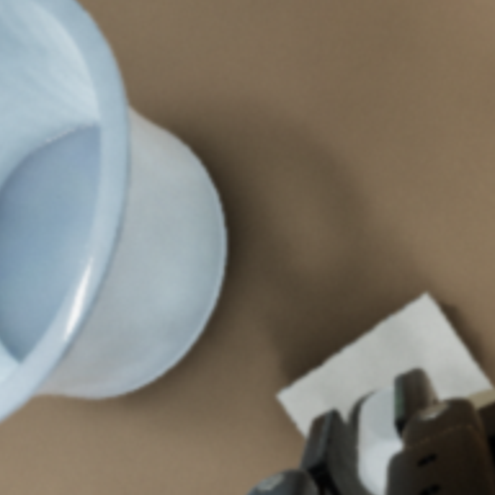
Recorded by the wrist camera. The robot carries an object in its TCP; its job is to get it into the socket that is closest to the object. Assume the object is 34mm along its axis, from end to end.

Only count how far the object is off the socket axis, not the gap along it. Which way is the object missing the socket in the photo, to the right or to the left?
It's missing it to the right.
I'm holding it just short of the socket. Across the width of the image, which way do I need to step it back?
To the left.
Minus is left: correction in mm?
-3 mm
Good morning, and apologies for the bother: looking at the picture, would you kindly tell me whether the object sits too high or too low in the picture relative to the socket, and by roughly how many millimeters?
Too high, by 2 mm
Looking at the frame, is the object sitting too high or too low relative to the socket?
Too high
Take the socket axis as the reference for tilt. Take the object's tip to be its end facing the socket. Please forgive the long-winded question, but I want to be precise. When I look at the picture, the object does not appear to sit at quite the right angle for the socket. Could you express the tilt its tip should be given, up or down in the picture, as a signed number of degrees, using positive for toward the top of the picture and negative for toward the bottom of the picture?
-14°
